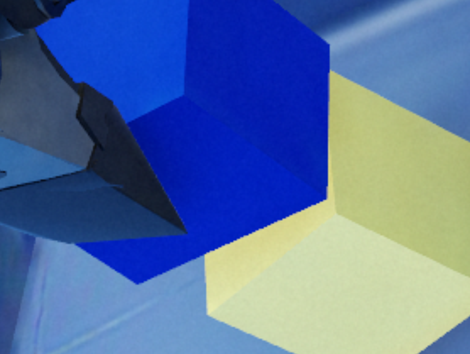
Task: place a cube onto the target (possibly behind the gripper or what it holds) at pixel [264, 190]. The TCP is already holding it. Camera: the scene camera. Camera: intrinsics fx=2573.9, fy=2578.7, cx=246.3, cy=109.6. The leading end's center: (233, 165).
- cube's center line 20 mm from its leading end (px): (140, 99)
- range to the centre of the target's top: 37.1 cm
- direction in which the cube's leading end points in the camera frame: [0.65, 0.47, 0.60]
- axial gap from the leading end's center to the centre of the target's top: 4.2 mm
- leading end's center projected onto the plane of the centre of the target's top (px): (255, 176)

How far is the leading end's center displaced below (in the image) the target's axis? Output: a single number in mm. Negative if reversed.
-1.2

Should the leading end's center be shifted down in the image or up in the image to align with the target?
down

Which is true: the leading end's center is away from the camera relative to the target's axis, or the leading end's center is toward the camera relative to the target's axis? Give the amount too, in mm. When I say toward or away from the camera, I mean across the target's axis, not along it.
3.8 mm away

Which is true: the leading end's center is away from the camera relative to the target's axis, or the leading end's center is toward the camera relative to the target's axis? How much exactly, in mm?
3.8 mm away

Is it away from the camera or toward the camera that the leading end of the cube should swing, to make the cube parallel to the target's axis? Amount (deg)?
7.3 degrees toward

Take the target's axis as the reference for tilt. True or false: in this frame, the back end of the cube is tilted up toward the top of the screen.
True

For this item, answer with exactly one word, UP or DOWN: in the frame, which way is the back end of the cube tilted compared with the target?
UP

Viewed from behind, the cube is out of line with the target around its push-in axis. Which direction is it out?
Clockwise
